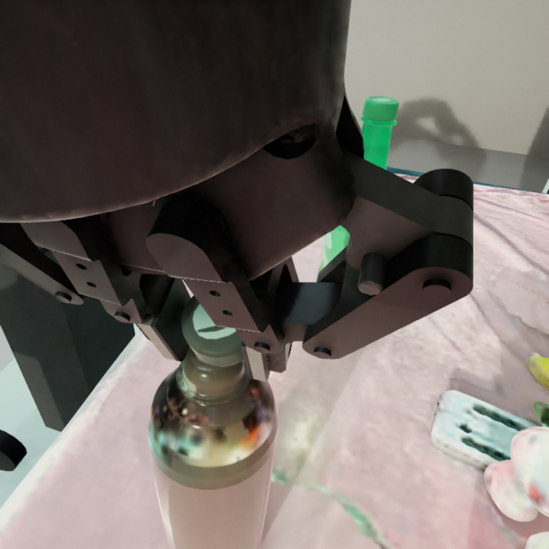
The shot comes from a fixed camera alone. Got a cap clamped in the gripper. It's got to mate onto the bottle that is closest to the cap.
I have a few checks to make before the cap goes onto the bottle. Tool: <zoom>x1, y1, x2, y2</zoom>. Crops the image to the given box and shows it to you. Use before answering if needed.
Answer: <zoom>150, 280, 280, 410</zoom>
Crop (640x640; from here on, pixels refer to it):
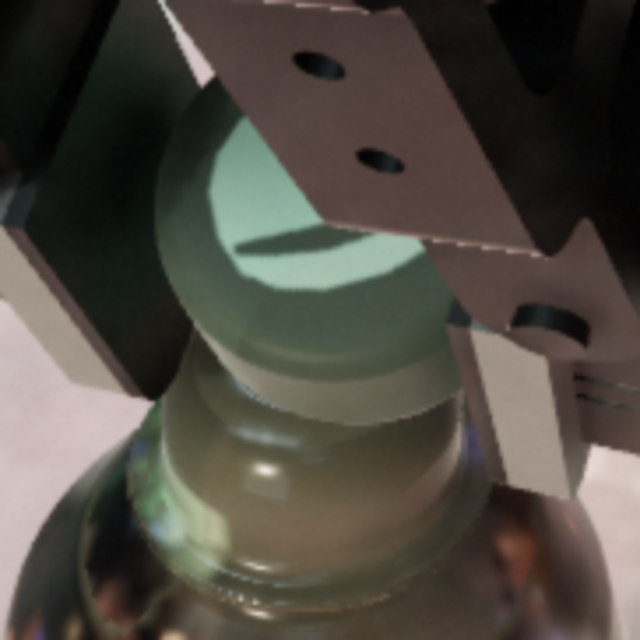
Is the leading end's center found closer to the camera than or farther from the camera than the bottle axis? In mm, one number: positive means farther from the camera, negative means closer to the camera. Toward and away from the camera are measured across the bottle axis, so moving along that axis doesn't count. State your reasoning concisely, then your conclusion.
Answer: Leading end at (366, 253), bottle at (311, 349)
Gap along the axis ≈ 13.4 mm
Pushed straight on, it lands at (367, 365)
Its miss has a component of 18.2 px closer to the camera
Scale that way ≈ 8.67 px/mm
Offset = 18.2 / 8.67 = 2.1 mm
So: -2.1
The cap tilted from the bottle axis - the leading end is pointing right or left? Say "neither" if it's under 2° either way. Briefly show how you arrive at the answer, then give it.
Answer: Leading end at (366, 253)
10 mm back along its center line: (344, 208)
If it were straight, that would be at (365, 162)
The difference has a component of 22.5 px left
At about 12.86 px/mm, that's 22.5 / 12.86 = 1.7 mm
Its upper end leans asin(1.7 / 10) = 10° that way, so its leading end points right
So: right
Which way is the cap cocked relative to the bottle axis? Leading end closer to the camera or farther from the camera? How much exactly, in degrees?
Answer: farther, 25°
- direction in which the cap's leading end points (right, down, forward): [0.07, 0.47, 0.88]
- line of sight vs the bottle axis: 43°
